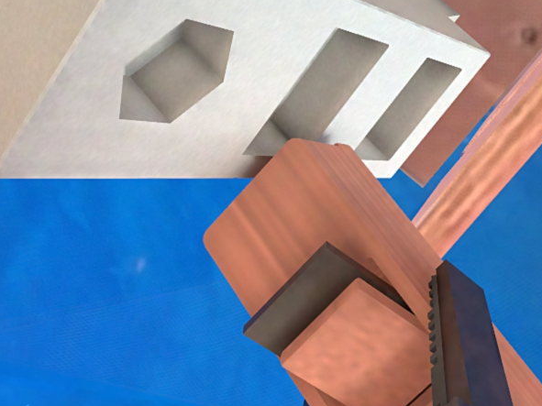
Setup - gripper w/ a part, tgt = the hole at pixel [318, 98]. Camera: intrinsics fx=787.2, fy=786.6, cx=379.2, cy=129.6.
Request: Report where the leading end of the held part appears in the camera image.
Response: (277, 189)

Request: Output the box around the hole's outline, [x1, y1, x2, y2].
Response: [241, 27, 390, 157]

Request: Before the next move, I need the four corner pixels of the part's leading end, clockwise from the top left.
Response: (295, 132), (349, 143), (261, 237), (199, 238)

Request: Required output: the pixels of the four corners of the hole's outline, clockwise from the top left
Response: (335, 27), (390, 45), (304, 157), (241, 154)

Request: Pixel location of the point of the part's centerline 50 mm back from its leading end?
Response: (384, 335)

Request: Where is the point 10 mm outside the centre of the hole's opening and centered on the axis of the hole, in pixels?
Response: (342, 122)

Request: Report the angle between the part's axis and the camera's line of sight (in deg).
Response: 65°

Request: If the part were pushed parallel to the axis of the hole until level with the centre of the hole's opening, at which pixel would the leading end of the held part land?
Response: (268, 179)

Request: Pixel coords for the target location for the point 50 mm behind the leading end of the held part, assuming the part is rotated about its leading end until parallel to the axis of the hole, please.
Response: (397, 324)

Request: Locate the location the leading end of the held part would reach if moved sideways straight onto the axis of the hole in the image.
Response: (328, 108)

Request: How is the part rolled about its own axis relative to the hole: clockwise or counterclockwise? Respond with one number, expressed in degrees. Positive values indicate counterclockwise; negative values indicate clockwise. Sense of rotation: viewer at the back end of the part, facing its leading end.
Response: -3

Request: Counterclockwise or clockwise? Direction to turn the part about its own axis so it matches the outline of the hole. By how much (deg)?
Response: Counterclockwise, 3°

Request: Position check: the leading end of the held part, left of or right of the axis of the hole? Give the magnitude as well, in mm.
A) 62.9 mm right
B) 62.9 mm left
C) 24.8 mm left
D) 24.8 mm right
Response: C

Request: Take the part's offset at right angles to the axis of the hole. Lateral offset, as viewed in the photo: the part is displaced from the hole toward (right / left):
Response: Left

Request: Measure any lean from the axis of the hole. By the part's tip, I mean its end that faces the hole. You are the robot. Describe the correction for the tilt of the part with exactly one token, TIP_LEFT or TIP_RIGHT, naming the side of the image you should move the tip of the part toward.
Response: TIP_LEFT

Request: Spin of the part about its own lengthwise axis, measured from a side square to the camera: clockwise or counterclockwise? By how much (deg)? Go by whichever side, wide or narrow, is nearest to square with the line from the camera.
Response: Counterclockwise, 26°

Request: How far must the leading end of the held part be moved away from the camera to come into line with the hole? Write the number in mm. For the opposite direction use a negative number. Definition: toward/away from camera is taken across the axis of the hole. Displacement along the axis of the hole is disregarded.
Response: -15.4
